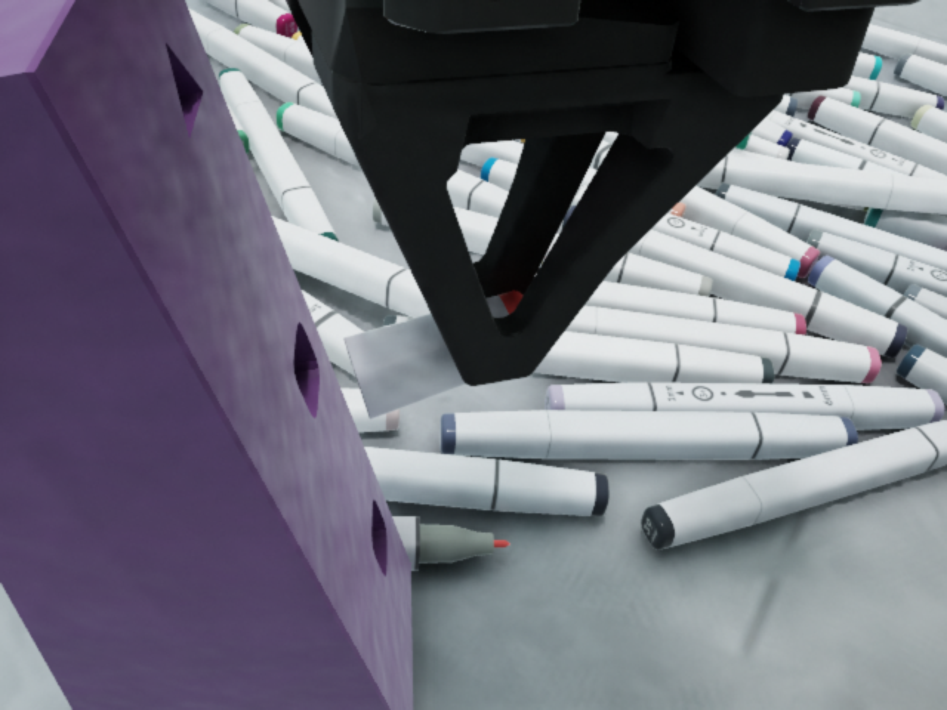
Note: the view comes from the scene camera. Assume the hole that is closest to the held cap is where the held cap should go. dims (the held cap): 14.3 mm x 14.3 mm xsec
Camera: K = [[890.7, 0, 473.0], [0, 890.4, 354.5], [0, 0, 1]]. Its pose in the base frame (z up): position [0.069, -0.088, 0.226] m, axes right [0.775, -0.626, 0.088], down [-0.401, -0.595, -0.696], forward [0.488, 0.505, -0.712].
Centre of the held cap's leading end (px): (356, 379)
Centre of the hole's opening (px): (307, 370)
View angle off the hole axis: 75°
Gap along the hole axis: 0.0104 m
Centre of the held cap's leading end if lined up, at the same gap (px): (356, 362)
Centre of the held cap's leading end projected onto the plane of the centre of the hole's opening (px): (306, 387)
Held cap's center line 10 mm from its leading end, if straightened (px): (405, 371)
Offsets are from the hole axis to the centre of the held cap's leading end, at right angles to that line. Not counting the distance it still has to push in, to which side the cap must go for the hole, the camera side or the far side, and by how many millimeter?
To the far side, 3.0 mm.
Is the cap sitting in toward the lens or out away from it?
in
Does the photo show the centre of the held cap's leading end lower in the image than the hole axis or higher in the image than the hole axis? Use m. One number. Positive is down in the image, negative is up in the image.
0.0033
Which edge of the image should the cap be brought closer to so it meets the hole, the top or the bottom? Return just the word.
top
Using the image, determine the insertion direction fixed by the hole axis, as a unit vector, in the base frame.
[-0.79, 0.56, -0.24]
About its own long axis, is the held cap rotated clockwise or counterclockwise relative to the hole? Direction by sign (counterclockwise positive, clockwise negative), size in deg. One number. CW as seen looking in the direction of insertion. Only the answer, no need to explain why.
5
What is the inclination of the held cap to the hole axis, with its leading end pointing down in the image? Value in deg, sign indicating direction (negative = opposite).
9
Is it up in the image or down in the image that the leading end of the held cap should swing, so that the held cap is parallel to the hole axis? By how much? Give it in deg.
9° up
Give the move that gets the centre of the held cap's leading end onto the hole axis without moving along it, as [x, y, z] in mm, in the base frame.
[2.5, 3.7, 0.2]
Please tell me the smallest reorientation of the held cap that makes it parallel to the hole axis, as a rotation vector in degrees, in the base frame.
[2, -4, -14]
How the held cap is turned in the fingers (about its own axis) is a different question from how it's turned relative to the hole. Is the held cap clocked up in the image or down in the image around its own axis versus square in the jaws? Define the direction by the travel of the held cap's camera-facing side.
Down
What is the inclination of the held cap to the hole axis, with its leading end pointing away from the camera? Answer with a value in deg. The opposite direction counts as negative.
-12
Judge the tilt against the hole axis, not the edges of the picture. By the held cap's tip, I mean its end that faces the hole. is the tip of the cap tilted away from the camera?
no
